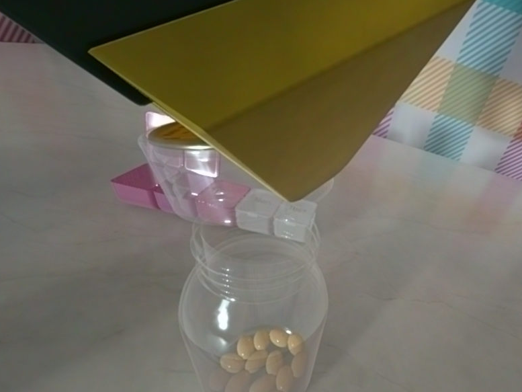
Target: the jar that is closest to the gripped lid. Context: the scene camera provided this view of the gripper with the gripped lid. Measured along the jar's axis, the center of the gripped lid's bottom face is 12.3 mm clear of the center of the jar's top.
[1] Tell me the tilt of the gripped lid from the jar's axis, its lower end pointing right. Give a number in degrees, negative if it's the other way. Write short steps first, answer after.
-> Lower end at x=259, y=186
10 mm back along its center line: x=247, y=146
If it were straight, that would be at x=258, y=148
The difference has a component of 11.9 px left
At about 4.67 px/mm, that's 11.9 / 4.67 = 2.5 mm
Its upper end leans asin(2.5 / 10) = 14° that way, so its lower end points right
=> +14
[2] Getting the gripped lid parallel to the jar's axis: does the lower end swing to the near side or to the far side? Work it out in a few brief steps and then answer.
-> If it were straight, the gripped lid would be seen about 62° from end-on
It's seen about 69° from end-on
Its upper end leans 69 - 62 = 7° to the far side, so its lower end points to the near side
=> far side
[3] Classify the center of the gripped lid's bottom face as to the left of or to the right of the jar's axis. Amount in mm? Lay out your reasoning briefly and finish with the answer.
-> Lower end at x=259, y=186, jar at x=260, y=225
Gap along the axis ≈ 12.3 mm
Pushed straight on, it lands at x=259, y=225
Its miss has a component of 0.9 px left
Scale that way ≈ 3.73 px/mm
Offset = 0.9 / 3.73 = 0.2 mm
=> 0.2 mm left
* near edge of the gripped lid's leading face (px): x=256, y=223
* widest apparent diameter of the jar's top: 127 px
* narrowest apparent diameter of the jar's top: 69 px
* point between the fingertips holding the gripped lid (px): x=275, y=163
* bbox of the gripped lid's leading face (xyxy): [173, 162, 333, 225]
